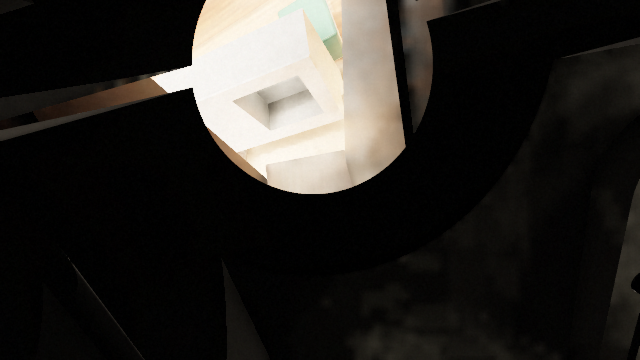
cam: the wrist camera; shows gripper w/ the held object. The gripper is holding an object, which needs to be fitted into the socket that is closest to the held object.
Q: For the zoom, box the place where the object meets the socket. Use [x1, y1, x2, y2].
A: [180, 10, 390, 220]
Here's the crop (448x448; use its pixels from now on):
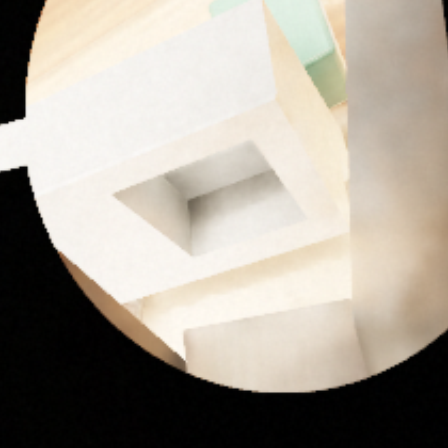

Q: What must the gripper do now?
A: Tilt the object's rear end 3.3° to the left and 5.0° away from the viewer, pivoting on its leading end. Roll it 20.6° anticlockwise, as seen from its rear end. Move the object 7.8 mm to the left and 5.9 mm away from the viewer. Then slide it straight in.
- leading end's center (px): (272, 344)
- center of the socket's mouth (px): (217, 207)
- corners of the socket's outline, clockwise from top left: (110, 194), (251, 138), (308, 219), (193, 257)
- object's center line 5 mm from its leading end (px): (276, 368)
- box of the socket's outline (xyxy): [110, 138, 308, 257]
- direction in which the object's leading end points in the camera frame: [-0.20, -0.91, 0.37]
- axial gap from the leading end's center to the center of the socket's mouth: 36.0 mm
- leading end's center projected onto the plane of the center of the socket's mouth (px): (251, 188)
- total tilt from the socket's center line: 6.0°
